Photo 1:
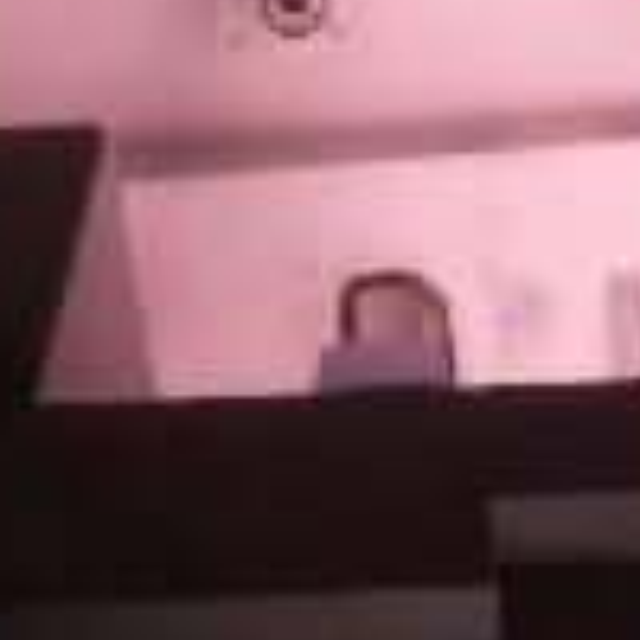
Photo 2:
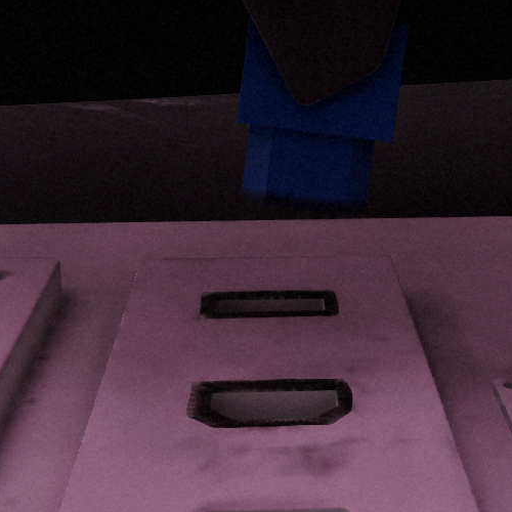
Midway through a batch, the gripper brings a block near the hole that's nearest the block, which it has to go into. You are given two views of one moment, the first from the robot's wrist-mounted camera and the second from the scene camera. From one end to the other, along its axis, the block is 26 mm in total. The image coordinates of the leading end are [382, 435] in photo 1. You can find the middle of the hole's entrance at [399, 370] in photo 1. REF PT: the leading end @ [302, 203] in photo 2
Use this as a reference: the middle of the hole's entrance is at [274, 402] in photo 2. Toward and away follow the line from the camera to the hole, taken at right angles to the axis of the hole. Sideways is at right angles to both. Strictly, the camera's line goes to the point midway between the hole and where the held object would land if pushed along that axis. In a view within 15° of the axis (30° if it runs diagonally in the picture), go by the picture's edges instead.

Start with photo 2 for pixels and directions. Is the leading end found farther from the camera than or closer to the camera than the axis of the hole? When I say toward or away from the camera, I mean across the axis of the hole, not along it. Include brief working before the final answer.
Photo 2: leading end at [302, 203], hole at [274, 402]
Photo 1: leading end at [382, 435], hole at [399, 370]
Let g be the gap along the axis, d the offset away from photo 2's camera, and s the offset to the right in photo 2
s ≈ 4.3 mm
In photo 2 it looks 27.4 mm out along the axis: 0.89 g + 0.46 d - 0.01 s = 27.4
In photo 1 it looks -4.1 mm across the axis (right is positive): -0.92 d + 0.38 s = -4.1
Solving: g = 27.6 mm, d = 6.2 mm
Answer: Farther
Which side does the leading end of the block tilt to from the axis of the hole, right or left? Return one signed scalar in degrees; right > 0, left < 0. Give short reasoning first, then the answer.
Leading end at [302, 203]
10 mm back along its center line: [312, 133]
If it were straight, that would be at [302, 134]
The difference has a component of 9.9 px right
At about 7.21 px/mm, that's 9.9 / 7.21 = 1.4 mm
Its back end leans asin(1.4 / 10) = 8° that way, so its leading end points left
Answer: -8
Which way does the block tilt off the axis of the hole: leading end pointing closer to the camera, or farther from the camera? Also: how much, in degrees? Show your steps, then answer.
If it were straight, the block would be seen about 73° from end-on
It's seen about 81° from end-on
Its back end leans 81 - 73 = 8° farther from the camera, so its leading end points closer to the camera
Answer: Closer, 8 deg
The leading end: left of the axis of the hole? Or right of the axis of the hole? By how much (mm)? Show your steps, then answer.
Leading end at [302, 203], hole at [274, 402]
Gap along the axis ≈ 27.6 mm
Pushed straight in, it lands at [303, 382]
Its miss has a component of 29.4 px right
Scale that way ≈ 6.9 px/mm
Offset = 29.4 / 6.9 = 4.3 mm
Answer: Right, 4.3 mm
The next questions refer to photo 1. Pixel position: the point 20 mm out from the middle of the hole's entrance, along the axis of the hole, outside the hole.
[430, 443]
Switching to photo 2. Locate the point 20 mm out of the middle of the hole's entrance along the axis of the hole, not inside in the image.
[272, 270]
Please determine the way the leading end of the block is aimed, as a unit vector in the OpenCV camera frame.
[-0.13, 0.98, 0.15]
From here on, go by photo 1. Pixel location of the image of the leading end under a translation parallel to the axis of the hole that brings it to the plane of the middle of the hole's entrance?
[346, 335]
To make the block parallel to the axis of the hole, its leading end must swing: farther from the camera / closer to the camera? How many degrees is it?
Closer, 10 deg
